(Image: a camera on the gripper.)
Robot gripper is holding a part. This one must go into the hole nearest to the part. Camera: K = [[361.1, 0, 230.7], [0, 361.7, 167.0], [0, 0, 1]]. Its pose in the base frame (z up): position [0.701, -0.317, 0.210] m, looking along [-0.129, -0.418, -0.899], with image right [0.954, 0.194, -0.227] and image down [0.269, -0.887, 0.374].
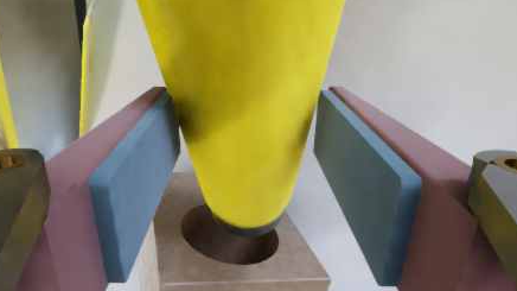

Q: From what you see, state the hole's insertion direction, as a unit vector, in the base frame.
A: [0.00, -1.00, 0.00]
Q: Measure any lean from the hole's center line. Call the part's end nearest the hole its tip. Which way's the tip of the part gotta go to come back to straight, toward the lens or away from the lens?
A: Toward
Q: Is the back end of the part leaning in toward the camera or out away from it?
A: toward
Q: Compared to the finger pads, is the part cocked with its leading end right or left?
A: right
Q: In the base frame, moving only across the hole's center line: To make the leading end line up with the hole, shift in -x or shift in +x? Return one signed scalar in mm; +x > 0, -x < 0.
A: -5
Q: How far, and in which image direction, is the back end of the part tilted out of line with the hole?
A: 9.6° to the left
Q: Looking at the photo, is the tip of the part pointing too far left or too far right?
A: It's pointing too far right.
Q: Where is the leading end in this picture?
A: (248, 204)
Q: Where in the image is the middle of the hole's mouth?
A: (230, 230)
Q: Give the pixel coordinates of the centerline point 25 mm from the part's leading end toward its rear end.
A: (246, 166)
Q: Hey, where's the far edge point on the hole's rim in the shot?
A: (236, 205)
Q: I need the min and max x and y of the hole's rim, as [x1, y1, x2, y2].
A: [180, 203, 279, 264]
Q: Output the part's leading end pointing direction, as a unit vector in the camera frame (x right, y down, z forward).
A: [0.05, 0.65, 0.75]
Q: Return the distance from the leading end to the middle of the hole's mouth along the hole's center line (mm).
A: 15 mm
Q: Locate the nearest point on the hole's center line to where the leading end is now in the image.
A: (236, 202)
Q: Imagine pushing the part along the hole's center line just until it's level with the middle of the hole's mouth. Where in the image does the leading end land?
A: (240, 232)
